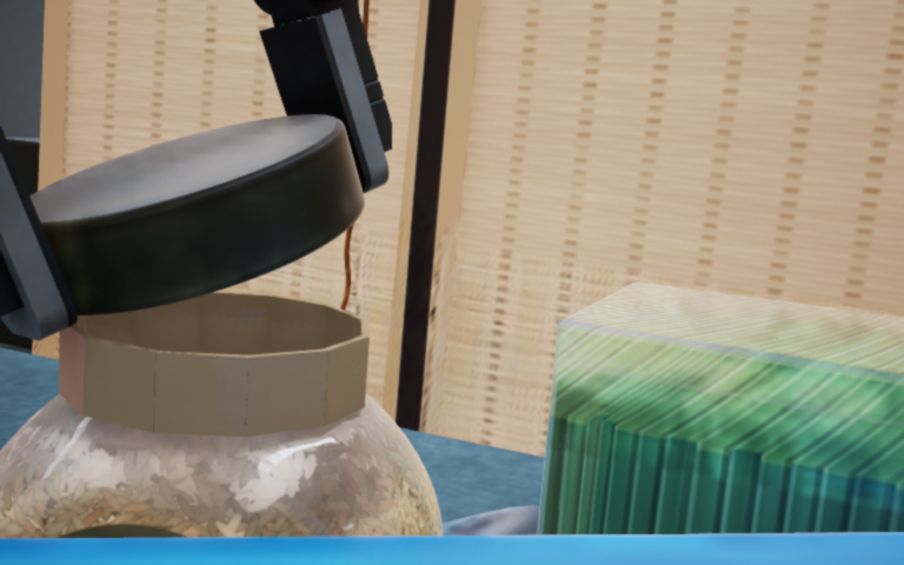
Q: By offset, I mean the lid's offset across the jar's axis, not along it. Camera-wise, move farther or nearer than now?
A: Nearer

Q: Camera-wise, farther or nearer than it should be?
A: Farther

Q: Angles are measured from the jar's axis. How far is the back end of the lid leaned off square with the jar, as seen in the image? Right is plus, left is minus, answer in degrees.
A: -19°

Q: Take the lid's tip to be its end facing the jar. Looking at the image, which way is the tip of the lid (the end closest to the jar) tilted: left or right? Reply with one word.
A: right

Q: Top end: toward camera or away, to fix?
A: away

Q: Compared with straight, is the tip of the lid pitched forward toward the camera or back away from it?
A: The tip is pitched back away from the camera.

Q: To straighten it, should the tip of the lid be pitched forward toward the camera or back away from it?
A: The tip should be pitched forward toward the camera.

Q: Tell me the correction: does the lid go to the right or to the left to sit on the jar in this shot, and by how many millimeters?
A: To the right, 3.5 millimeters

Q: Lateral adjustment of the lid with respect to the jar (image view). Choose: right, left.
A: Right

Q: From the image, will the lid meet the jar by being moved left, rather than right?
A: No
